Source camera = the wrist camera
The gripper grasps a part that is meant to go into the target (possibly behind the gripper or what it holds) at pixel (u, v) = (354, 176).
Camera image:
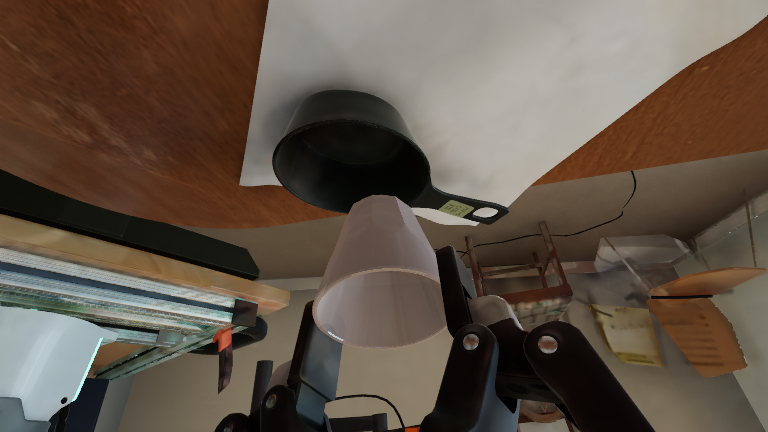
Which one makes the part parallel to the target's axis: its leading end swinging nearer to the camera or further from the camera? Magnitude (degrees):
16° nearer
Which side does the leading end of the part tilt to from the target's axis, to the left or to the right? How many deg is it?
0°
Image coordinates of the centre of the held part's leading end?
(379, 219)
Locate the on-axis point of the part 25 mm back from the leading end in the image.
(382, 254)
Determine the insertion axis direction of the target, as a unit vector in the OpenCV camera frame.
[-0.05, -0.85, 0.53]
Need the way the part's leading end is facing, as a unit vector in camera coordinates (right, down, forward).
[-0.05, -0.66, 0.75]
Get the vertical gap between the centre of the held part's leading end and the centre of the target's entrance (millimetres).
30.7
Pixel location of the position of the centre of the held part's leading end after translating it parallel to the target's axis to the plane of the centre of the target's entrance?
(377, 174)
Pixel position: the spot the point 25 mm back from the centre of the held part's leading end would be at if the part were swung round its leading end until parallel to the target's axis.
(382, 262)
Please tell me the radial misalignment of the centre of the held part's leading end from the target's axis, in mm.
13.4
